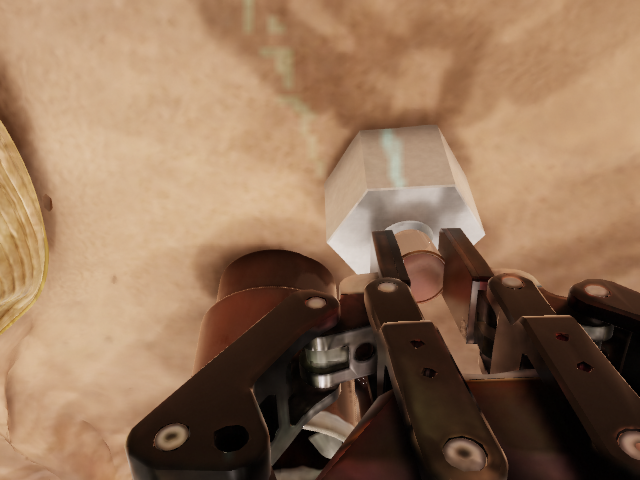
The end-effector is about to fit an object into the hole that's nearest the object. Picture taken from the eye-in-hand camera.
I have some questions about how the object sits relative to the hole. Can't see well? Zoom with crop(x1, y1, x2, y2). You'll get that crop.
crop(330, 180, 470, 320)
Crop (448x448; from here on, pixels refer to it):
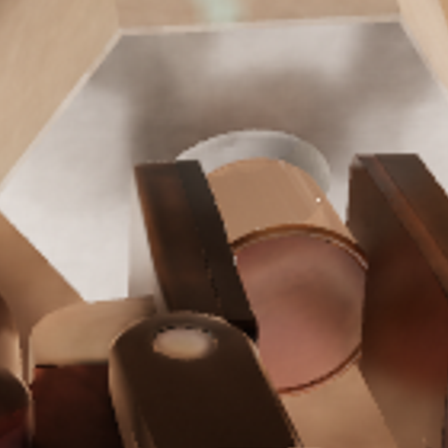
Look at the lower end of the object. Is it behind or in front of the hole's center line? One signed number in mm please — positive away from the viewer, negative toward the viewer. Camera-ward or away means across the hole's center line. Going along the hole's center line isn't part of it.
0
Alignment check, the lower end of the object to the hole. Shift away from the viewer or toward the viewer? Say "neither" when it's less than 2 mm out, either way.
neither
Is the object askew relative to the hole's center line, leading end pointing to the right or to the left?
left
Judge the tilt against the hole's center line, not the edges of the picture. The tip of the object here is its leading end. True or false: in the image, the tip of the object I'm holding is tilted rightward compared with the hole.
False
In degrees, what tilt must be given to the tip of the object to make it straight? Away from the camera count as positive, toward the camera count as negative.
-22°
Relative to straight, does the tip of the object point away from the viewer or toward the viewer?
away
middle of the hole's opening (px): [242, 190]
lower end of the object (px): [249, 227]
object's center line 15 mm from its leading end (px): [276, 291]
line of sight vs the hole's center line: 48°
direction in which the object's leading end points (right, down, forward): [-0.03, -0.42, 0.91]
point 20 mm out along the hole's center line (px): [267, 327]
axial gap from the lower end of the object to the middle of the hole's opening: 6 mm
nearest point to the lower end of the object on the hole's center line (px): [249, 227]
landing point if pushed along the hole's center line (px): [242, 190]
